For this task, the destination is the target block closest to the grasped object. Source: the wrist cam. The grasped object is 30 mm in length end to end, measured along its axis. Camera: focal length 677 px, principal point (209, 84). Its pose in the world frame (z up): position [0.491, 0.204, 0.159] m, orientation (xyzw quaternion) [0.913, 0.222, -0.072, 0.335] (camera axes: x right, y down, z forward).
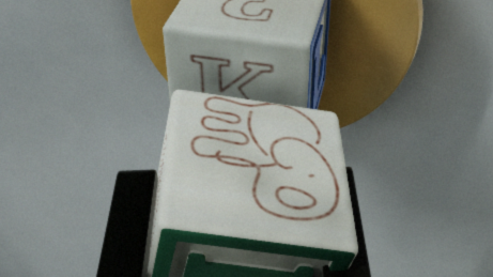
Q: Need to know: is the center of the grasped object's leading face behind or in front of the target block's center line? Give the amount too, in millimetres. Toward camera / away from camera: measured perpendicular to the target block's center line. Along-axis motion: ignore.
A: Behind, 1 mm

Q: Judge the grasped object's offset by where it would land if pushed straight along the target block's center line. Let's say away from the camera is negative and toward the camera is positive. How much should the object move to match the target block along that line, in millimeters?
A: +1 mm

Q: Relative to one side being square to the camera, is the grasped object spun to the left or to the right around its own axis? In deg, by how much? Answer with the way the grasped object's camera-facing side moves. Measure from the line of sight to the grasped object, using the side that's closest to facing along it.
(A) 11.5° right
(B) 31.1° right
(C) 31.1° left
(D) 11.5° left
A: A

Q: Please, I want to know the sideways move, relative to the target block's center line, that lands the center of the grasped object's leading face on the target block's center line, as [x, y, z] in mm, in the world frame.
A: [-5.3, 0.8, 0.0]

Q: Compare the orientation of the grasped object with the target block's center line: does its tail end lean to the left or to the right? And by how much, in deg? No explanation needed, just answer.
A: Right, 15.1°

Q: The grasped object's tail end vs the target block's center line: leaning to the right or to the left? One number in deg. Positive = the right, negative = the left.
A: 15.1

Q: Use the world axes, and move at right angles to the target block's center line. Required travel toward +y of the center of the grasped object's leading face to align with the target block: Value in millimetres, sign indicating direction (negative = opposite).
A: 1

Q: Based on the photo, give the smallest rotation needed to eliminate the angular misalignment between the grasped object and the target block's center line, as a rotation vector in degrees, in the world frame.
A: [1, -15, 0]

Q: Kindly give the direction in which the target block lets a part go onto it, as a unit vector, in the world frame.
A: [0.00, 0.00, -1.00]

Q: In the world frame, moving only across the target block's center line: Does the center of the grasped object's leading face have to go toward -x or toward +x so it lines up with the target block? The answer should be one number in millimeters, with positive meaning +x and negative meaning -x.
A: -5

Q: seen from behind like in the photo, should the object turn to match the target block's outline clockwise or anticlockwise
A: anticlockwise

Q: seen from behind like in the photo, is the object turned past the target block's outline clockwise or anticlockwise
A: clockwise

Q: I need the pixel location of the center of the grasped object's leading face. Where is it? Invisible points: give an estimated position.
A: (240, 153)

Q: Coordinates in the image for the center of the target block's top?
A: (235, 96)

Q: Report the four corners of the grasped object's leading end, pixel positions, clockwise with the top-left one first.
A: (173, 84), (339, 109), (296, 211), (153, 192)

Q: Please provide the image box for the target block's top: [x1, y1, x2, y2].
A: [159, 25, 311, 162]

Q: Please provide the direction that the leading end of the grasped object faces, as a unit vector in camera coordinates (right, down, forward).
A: [0.03, -0.66, 0.75]

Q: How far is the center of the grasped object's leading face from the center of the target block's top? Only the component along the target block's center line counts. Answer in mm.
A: 14 mm

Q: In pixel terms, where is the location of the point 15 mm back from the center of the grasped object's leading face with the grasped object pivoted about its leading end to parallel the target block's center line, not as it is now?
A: (219, 209)

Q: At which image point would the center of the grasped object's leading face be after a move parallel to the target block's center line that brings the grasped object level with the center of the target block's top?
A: (256, 110)
